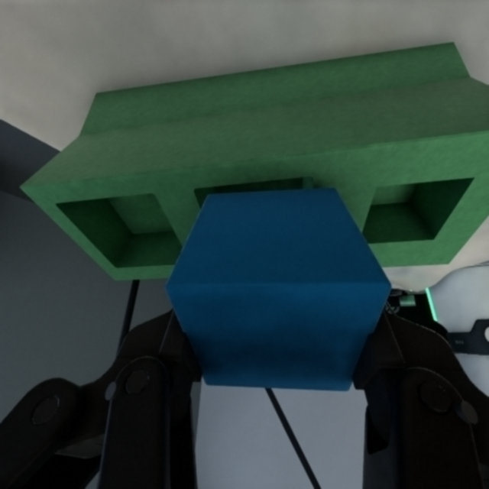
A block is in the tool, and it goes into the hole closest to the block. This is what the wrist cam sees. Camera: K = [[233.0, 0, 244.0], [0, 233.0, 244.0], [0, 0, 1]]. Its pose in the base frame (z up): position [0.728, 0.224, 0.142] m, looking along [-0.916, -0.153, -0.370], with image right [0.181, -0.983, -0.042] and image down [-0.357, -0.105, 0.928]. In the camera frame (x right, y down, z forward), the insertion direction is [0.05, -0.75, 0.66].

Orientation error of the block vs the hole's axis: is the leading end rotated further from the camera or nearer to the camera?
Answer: Further
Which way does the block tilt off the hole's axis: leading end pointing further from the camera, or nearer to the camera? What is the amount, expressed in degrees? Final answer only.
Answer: Further, 12°
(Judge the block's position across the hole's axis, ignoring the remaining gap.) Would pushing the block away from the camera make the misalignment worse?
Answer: No
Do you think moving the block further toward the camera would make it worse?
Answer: Yes
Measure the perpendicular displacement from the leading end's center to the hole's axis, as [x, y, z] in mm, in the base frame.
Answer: [-3.8, 5.1, 1.0]
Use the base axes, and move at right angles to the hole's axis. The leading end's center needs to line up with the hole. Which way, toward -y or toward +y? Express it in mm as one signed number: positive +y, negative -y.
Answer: +5.1
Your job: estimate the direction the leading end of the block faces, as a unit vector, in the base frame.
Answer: [-0.50, -0.13, -0.85]
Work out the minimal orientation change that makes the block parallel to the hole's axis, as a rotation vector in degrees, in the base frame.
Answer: [4, -11, -1]
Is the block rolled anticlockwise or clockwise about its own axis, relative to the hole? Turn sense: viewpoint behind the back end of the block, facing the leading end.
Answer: Clockwise
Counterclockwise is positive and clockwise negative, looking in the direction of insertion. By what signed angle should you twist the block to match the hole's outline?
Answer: +3°
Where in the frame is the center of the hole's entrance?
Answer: (257, 227)
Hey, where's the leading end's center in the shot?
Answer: (271, 242)
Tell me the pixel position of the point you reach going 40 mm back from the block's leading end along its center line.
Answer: (273, 320)
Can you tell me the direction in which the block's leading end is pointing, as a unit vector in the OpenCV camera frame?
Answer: [0.07, -0.60, 0.80]
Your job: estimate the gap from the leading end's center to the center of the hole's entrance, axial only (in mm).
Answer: 12.5 mm
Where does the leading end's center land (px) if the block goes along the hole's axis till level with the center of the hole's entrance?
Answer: (270, 223)
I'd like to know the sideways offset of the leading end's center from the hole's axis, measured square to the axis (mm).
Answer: 6.5 mm
